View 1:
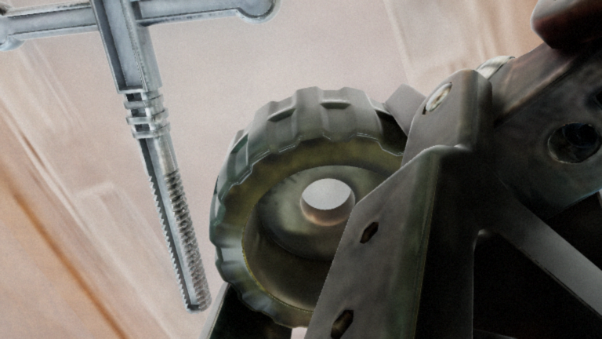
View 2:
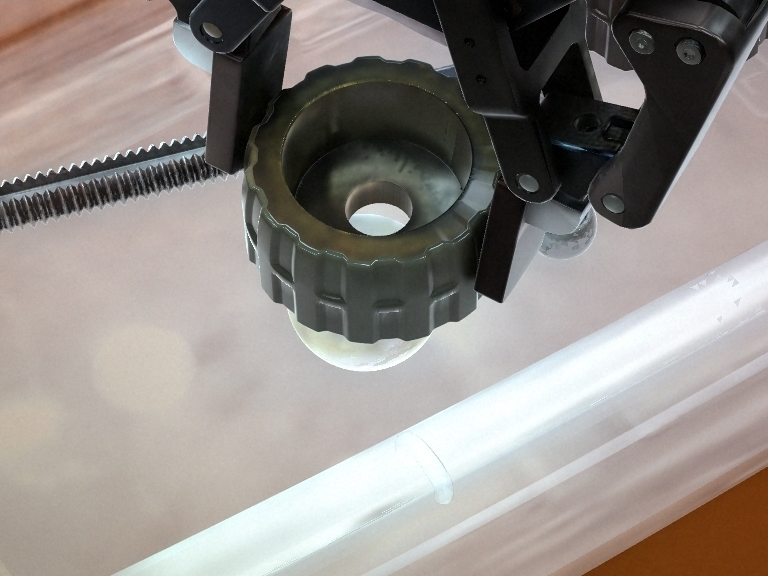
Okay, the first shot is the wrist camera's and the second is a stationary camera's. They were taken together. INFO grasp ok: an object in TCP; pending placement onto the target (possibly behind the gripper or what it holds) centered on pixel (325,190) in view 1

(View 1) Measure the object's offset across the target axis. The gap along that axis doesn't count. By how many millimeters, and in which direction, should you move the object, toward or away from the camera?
3 mm away from the camera
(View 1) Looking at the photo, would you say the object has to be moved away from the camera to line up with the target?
Yes
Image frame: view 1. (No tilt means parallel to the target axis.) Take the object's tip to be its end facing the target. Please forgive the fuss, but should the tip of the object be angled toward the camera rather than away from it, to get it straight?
No
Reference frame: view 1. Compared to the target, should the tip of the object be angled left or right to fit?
Right.
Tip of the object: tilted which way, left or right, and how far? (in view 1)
5° to the left
